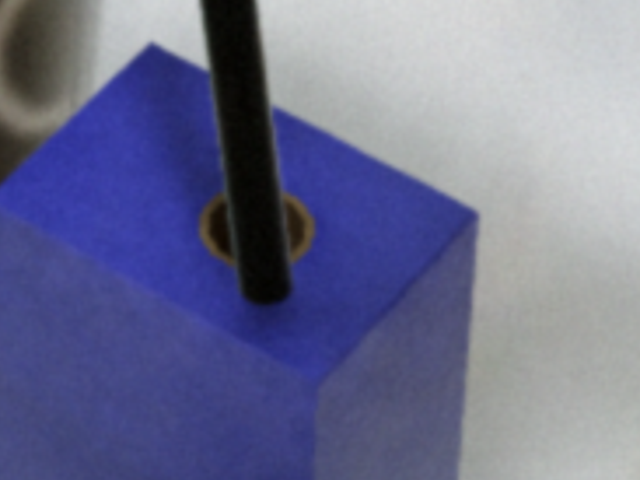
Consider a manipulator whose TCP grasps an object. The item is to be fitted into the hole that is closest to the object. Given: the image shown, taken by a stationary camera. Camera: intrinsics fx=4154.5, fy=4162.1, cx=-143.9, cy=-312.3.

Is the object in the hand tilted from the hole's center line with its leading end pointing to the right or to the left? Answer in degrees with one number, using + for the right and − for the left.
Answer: 7
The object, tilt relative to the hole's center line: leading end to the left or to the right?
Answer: right
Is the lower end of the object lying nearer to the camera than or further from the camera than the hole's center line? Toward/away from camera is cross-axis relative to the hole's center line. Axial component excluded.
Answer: nearer
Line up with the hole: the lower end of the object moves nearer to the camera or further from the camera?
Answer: further
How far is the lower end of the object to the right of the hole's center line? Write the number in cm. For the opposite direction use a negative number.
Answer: 0.09
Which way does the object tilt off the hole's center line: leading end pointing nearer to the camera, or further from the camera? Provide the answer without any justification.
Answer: nearer
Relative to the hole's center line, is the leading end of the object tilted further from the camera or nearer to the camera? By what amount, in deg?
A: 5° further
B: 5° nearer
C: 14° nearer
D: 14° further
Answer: B
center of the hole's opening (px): (256, 227)
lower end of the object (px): (266, 286)
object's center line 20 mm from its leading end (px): (239, 86)
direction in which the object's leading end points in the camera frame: [0.15, 0.82, 0.55]
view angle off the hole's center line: 43°
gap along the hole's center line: 0.24 cm
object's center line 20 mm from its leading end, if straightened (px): (272, 102)
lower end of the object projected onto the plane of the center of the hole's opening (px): (265, 307)
